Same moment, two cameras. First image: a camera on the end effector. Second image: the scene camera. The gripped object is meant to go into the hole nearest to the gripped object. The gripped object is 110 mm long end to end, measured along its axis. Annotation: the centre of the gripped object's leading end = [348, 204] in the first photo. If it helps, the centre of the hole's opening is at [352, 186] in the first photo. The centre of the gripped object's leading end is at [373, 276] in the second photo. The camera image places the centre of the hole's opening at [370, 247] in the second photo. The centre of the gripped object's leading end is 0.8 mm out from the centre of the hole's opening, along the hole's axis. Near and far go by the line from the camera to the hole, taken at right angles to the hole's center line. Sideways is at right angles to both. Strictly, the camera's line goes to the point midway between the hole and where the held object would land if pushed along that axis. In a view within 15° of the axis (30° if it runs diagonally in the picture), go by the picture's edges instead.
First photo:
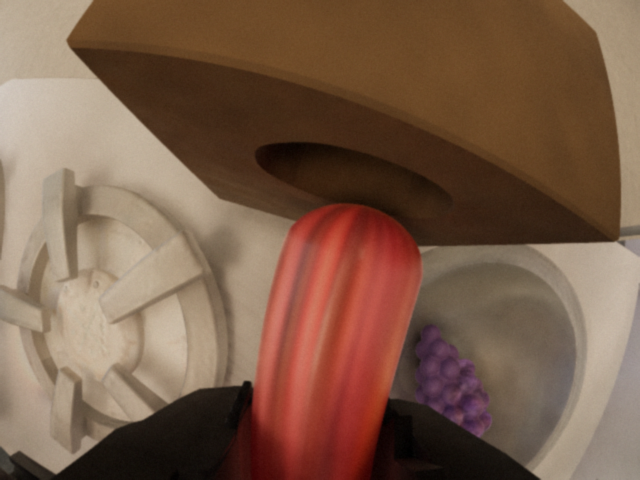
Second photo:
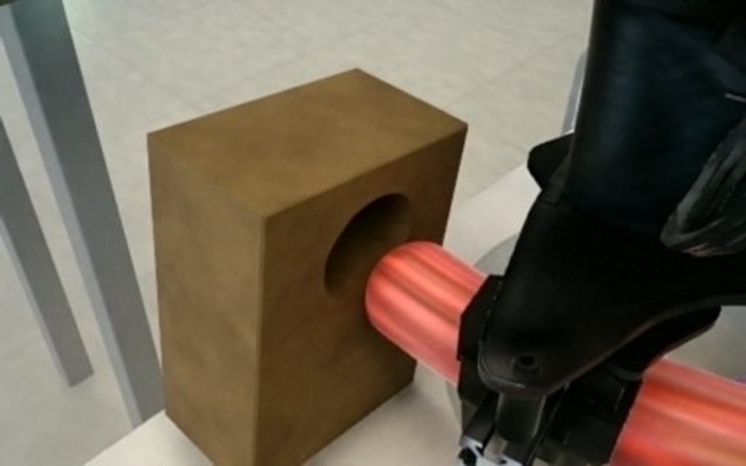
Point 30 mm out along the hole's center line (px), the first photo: [298, 374]
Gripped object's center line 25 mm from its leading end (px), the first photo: [341, 339]
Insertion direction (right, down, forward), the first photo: [0.27, -0.96, 0.07]
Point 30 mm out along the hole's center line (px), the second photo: [466, 312]
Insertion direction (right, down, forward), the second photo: [-0.72, -0.47, 0.51]
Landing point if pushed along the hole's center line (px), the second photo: [371, 275]
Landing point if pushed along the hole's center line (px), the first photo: [349, 200]

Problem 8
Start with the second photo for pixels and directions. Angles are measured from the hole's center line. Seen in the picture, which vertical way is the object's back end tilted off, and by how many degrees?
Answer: Up, 10°

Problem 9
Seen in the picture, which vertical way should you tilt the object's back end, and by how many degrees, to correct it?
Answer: Down, 10°

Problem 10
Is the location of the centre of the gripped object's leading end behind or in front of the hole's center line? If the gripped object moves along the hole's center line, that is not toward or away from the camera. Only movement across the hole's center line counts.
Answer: Behind

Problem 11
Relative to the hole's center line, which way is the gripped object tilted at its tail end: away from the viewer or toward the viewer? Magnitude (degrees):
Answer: 9 degrees away

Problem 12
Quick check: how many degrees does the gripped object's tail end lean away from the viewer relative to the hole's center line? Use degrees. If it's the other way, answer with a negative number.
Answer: 9

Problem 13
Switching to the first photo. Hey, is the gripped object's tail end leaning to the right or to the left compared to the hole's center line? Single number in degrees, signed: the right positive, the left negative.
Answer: 13
